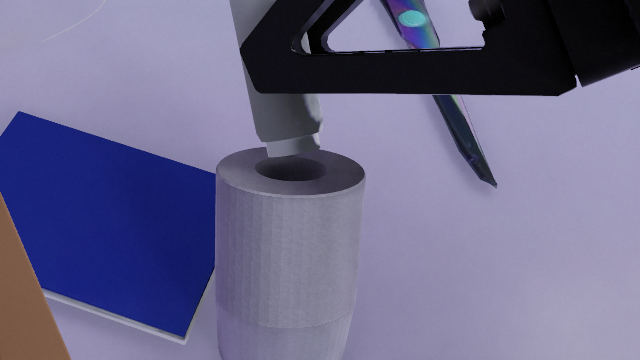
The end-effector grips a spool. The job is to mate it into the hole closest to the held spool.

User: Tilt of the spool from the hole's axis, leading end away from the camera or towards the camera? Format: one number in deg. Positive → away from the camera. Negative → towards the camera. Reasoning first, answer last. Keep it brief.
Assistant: If it were straight, the spool would be seen about 72° from end-on
It's seen about 84° from end-on
Its tail end leans 84 - 72 = 12° away from the camera, so its leading end points towards the camera
Final answer: -12
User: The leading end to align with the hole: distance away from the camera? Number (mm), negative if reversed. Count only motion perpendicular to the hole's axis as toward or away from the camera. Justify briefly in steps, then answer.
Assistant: Leading end at (294, 152), hole at (291, 168)
Gap along the axis ≈ 4.8 mm
Pushed straight in, it lands at (293, 169)
Its miss has a component of 0.5 px towards the camera
Scale that way ≈ 1.21 px/mm
Offset = 0.5 / 1.21 = 0.4 mm
Final answer: 0.4
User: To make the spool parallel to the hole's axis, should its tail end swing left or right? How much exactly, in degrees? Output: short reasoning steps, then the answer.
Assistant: Leading end at (294, 152)
30 mm back along its center line: (273, 42)
If it were straight, that would be at (299, 42)
The difference has a component of 26.8 px left
At about 3.81 px/mm, that's 26.8 / 3.81 = 7.0 mm
Its tail end leans asin(7.0 / 30) = 13° that way, so its leading end points right
Final answer: right, 13 deg
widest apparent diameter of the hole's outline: 73 px
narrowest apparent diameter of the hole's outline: 24 px
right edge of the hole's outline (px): (328, 170)
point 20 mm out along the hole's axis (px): (294, 97)
